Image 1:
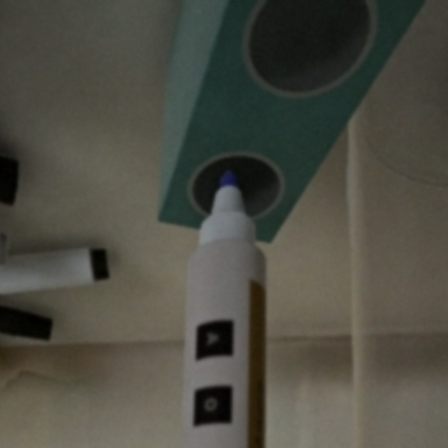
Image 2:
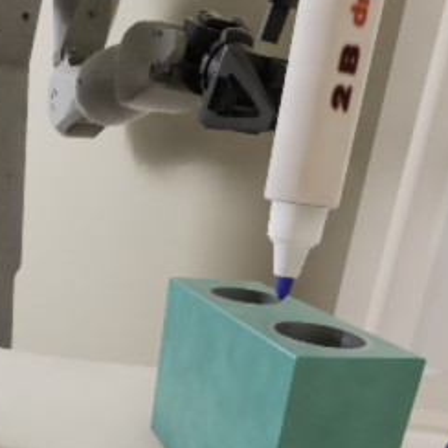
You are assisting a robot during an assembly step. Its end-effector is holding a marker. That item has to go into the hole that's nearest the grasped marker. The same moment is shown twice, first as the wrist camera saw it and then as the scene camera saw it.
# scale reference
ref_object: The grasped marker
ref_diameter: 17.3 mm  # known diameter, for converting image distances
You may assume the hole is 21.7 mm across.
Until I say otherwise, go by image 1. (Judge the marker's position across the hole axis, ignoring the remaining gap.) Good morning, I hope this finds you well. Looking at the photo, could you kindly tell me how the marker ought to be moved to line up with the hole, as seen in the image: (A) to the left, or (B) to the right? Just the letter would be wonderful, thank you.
B
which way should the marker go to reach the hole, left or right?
right
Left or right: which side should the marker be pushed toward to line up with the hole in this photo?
right
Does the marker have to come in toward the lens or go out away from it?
out
